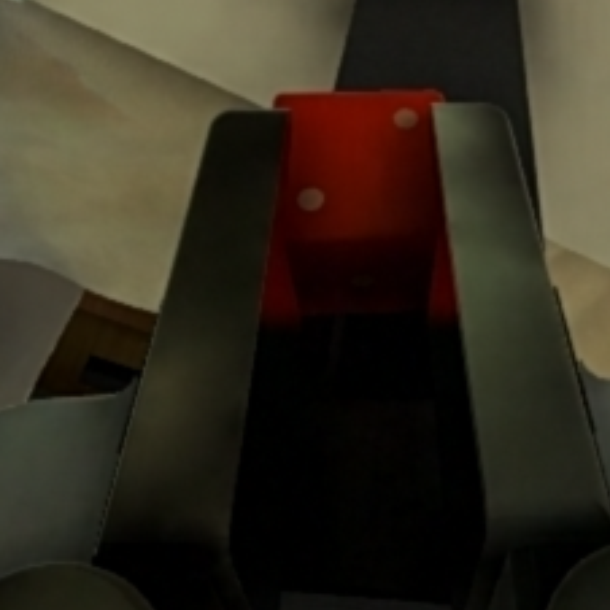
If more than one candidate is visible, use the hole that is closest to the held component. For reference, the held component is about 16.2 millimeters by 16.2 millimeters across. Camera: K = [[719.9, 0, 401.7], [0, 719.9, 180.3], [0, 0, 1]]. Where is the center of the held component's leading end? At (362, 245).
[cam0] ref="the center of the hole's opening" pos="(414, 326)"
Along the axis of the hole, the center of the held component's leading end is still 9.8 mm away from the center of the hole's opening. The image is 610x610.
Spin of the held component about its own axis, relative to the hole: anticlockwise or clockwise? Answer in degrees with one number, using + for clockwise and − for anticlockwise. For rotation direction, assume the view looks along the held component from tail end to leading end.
-7

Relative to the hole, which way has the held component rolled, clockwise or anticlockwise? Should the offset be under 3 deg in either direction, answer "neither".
Anticlockwise

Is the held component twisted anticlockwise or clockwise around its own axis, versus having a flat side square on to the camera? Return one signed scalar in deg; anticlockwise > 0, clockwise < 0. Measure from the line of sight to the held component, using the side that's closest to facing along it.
0

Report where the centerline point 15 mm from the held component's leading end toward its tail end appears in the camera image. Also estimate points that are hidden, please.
(360, 164)

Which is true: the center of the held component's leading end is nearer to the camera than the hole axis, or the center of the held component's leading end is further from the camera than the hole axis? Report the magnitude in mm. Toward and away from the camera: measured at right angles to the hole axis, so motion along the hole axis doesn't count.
Further, 3.0 mm

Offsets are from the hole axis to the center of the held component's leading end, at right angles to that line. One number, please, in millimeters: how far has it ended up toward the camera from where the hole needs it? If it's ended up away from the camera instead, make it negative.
-3.0 mm

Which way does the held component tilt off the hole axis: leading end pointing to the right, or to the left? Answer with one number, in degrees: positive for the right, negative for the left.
-1

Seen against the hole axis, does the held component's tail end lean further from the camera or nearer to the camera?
Nearer

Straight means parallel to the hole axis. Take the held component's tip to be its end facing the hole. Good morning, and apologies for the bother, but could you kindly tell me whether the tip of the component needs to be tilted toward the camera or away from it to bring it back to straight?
Toward

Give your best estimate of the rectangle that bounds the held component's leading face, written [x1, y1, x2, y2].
[283, 181, 443, 319]

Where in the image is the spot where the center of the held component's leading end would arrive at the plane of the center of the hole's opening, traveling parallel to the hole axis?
(364, 304)
